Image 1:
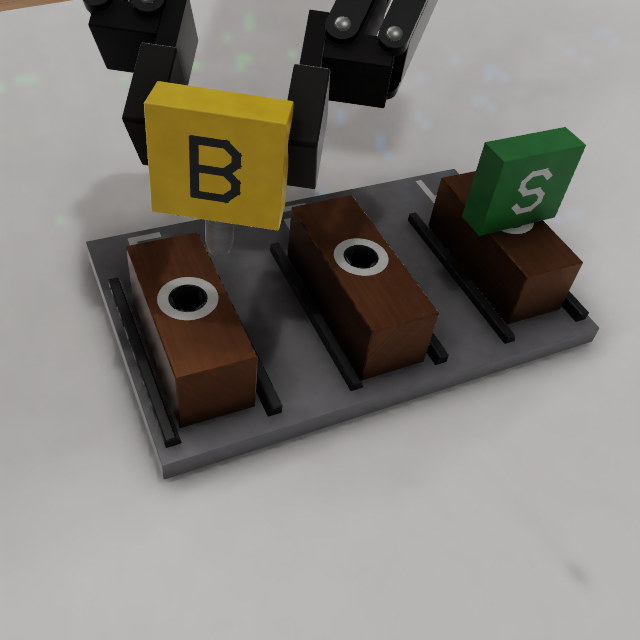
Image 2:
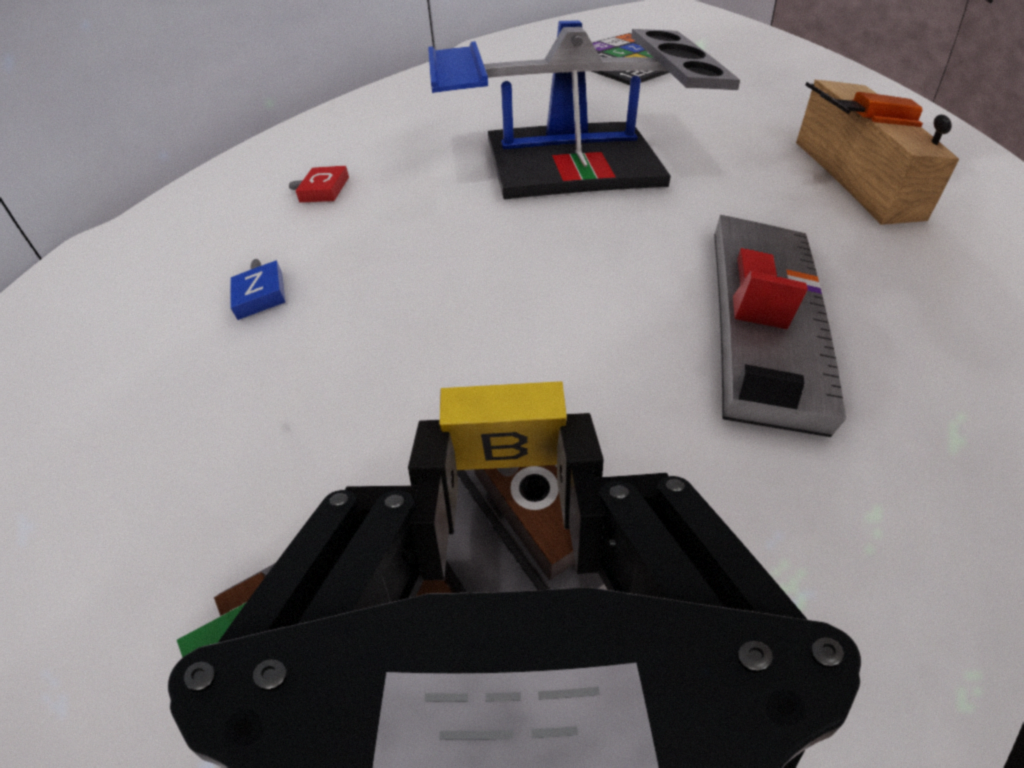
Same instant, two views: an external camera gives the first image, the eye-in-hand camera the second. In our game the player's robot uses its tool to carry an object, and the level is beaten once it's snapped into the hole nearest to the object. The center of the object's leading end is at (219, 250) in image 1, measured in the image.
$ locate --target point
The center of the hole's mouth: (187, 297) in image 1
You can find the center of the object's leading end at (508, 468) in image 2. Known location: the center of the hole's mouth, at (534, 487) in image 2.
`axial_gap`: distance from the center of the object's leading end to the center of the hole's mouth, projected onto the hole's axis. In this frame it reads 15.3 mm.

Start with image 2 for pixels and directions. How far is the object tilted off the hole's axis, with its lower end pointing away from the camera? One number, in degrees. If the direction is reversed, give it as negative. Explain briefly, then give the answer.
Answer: Lower end at (508, 468)
30 mm back along its center line: (503, 413)
If it were straight, that would be at (502, 407)
The difference has a component of 6.1 px towards the camera
At about 3.92 px/mm, that's 6.1 / 3.92 = 1.6 mm
Its top leans asin(1.6 / 30) = 3° that way, so its lower end points away from the camera
Answer: 3

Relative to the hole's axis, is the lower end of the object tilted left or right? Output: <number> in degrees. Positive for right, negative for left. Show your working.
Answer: Lower end at (508, 468)
30 mm back along its center line: (503, 413)
If it were straight, that would be at (502, 407)
The difference has a component of 0.2 px right
At about 4.65 px/mm, that's 0.2 / 4.65 = 0.0 mm
Its top leans asin(0.0 / 30) = 0° that way
Answer: 0

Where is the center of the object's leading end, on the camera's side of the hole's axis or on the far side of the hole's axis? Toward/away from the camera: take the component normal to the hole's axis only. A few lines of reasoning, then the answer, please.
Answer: Image 2: lower end at (508, 468), hole at (534, 487)
Image 1: lower end at (219, 250), hole at (187, 297)
Let g be the gap along the axis, d the offset away from image 2's camera, and s the offset to the right in image 2
s ≈ -7.2 mm
In image 2 it looks 4.9 mm out along the axis: 0.41 g + 0.91 d + 0.05 s = 4.9
In image 1 it looks 9.9 mm out along the axis: 0.7 g - 0.68 d + 0.21 s = 9.9
Solving: g = 15.2 mm, d = -1.1 mm
Answer: Camera's side

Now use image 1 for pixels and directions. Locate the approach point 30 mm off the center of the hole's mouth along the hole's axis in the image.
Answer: (182, 193)

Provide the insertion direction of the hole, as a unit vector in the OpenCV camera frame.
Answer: [-0.10, 0.68, 0.73]

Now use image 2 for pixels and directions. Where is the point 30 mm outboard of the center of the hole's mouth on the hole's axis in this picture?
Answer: (535, 437)

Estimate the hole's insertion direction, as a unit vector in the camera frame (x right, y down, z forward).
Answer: [0.03, 0.58, 0.82]

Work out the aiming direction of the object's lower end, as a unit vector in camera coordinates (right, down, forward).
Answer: [0.03, 0.54, 0.84]

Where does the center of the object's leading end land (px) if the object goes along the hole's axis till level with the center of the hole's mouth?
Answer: (509, 491)

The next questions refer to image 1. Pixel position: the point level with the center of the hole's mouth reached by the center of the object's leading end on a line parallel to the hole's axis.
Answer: (219, 299)

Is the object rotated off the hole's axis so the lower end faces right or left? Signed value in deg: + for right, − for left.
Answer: -1

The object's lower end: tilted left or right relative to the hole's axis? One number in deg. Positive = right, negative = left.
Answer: -1
